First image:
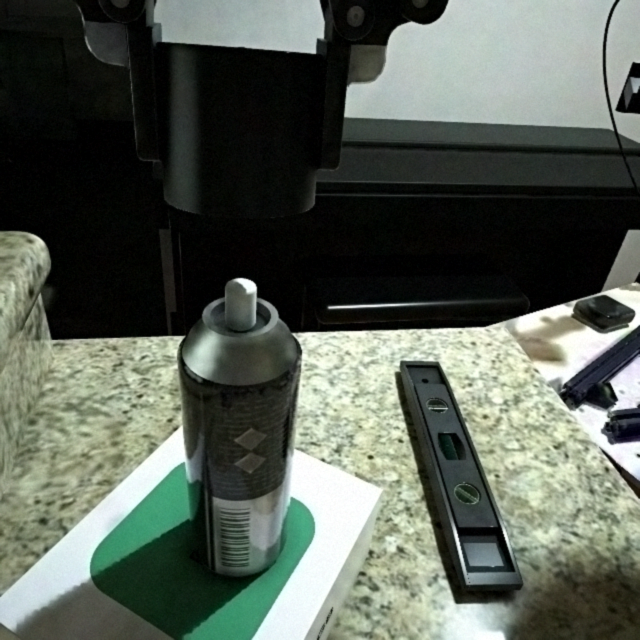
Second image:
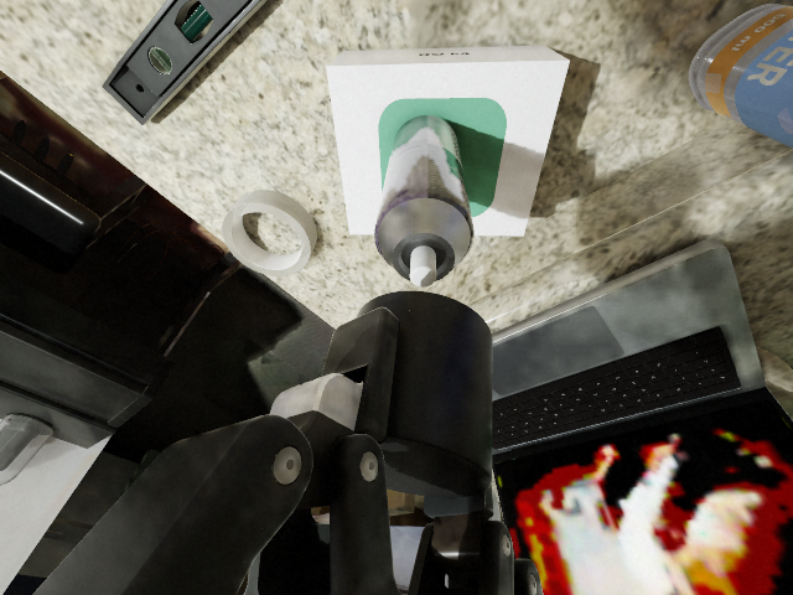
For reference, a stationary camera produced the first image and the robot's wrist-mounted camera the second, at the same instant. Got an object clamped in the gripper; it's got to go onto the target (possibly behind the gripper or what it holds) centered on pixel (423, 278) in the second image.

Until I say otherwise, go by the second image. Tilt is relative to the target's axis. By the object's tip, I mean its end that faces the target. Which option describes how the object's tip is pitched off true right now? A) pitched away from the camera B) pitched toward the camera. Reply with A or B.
B
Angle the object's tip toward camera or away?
away
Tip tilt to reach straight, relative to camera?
5° away from the camera.
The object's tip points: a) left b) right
b
